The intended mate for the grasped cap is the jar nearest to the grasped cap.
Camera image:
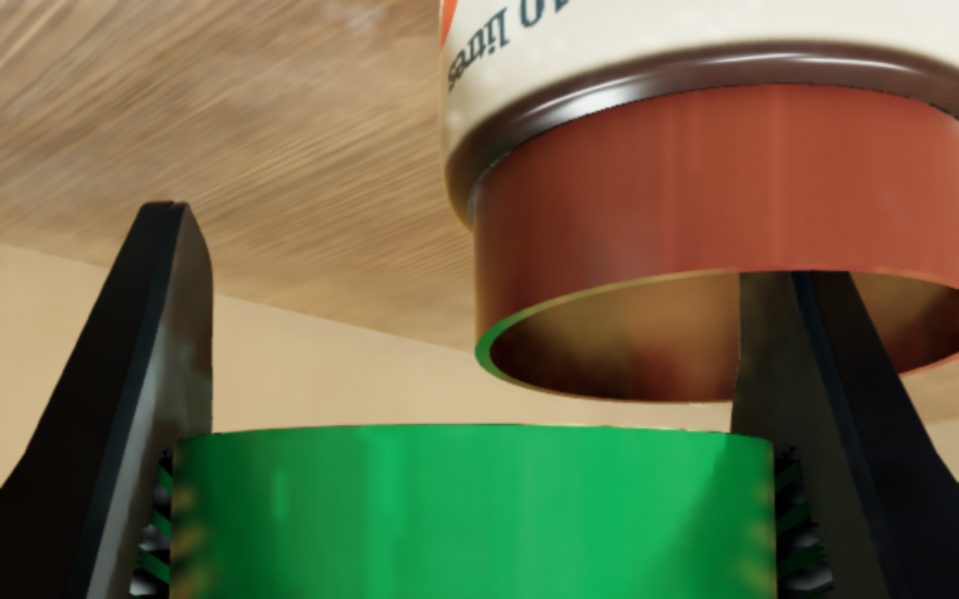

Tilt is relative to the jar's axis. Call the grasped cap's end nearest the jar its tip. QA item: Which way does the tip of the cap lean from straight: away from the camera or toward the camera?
The tip leans 7° toward the camera.

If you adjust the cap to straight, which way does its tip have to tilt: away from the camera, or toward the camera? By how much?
Away from the camera, 7 degrees

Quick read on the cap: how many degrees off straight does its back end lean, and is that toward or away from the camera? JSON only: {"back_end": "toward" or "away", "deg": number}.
{"back_end": "away", "deg": 7}

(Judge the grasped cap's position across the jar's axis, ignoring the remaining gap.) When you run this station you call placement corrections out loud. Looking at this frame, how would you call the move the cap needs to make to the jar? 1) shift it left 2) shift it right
2

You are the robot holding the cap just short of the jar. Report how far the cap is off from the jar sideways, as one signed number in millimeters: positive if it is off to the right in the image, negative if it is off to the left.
-30.0 mm
